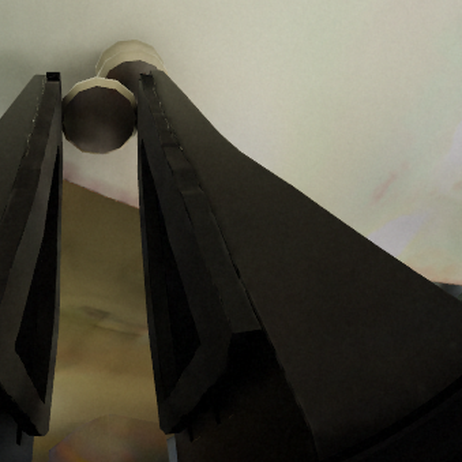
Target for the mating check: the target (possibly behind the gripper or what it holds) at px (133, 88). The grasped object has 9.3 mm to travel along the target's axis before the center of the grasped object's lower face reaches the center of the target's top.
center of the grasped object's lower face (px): (99, 113)
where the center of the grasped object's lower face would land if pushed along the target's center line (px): (98, 91)

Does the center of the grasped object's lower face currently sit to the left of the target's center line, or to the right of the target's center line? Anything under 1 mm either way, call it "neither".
left

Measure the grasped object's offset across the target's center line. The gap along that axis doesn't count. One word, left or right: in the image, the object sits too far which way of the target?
left

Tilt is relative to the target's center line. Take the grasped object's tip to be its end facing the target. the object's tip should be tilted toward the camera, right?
yes

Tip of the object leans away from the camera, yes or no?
Yes
